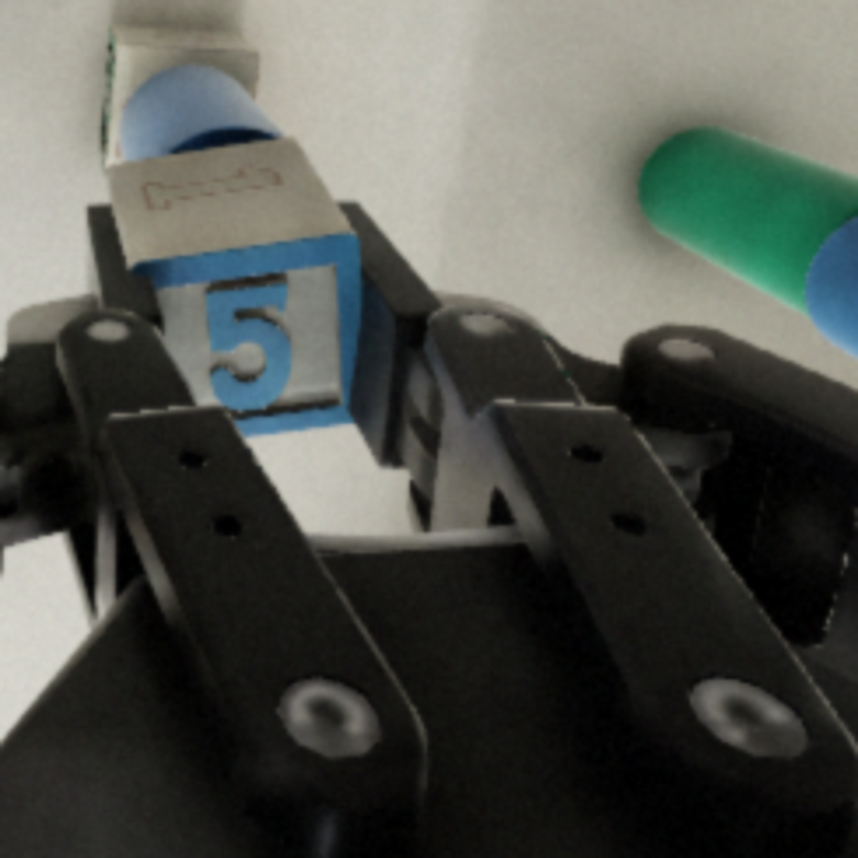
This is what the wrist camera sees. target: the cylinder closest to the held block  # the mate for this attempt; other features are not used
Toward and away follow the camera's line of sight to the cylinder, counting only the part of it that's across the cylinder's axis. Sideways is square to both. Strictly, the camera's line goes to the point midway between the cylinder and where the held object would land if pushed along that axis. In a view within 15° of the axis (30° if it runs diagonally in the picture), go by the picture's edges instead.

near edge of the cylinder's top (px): (194, 135)
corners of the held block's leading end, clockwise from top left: (104, 163), (297, 135), (308, 304), (126, 328)
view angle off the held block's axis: 30 deg
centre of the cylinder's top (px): (232, 216)

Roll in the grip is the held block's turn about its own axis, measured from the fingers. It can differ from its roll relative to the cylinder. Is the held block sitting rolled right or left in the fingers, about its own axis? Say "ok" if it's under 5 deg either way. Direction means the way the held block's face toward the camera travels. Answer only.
left

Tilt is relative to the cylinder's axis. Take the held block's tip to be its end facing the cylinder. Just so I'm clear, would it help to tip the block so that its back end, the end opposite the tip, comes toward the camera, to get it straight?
Yes

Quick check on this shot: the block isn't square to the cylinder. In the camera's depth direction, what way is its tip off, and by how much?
Toward the camera, 11°

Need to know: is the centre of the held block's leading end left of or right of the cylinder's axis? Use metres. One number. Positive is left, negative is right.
0.0046

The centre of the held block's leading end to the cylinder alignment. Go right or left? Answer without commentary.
right
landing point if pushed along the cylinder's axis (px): (204, 225)
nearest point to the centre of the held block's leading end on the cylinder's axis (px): (237, 226)
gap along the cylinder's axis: 0.0052 m
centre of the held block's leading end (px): (208, 235)

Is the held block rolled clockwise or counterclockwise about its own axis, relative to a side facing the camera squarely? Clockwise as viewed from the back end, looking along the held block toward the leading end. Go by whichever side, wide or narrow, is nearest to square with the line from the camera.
clockwise
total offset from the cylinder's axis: 0.0046 m
